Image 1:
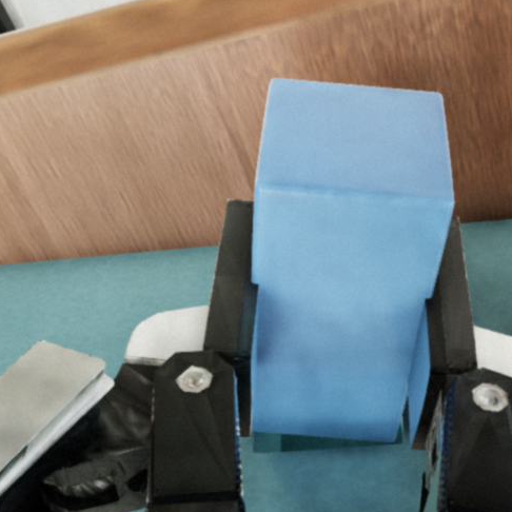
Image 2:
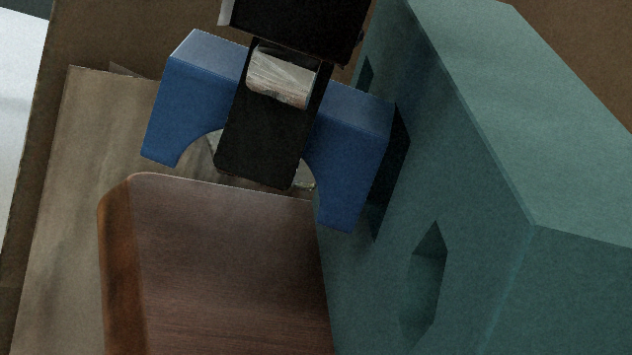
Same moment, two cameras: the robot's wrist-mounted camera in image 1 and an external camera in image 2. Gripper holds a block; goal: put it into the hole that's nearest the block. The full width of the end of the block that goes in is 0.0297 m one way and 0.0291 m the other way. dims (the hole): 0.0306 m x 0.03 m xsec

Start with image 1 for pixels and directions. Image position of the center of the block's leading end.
[323, 379]
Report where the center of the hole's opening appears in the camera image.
[327, 389]
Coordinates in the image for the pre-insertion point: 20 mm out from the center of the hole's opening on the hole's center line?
[316, 321]
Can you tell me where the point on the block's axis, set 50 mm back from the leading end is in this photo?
[348, 185]
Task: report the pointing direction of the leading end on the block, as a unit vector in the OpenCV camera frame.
[-0.07, 0.69, 0.72]
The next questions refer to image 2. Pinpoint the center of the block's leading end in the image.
[374, 168]
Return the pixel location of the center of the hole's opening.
[384, 170]
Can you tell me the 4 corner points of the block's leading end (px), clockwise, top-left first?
[396, 103], [390, 140], [351, 236], [360, 192]
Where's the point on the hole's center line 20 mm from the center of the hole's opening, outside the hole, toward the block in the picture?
[314, 153]
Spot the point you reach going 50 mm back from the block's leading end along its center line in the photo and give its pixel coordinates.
[201, 104]
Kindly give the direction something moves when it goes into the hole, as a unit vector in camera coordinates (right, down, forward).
[0.96, 0.24, 0.18]
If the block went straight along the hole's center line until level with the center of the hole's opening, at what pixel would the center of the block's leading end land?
[385, 171]
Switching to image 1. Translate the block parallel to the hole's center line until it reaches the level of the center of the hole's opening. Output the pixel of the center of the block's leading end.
[325, 389]
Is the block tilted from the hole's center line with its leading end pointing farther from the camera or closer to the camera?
Farther
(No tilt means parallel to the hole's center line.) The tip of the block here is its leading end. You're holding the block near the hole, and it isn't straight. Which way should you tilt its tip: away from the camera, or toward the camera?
toward
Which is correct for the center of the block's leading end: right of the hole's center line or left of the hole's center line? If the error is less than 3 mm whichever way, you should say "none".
none
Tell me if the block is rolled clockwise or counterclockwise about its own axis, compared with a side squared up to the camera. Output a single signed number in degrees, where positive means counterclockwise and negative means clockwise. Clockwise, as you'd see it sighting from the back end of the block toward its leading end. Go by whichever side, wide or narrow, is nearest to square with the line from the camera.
3
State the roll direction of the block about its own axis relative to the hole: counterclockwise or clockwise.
Clockwise
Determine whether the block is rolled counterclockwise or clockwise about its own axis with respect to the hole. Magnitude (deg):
Clockwise, 3°
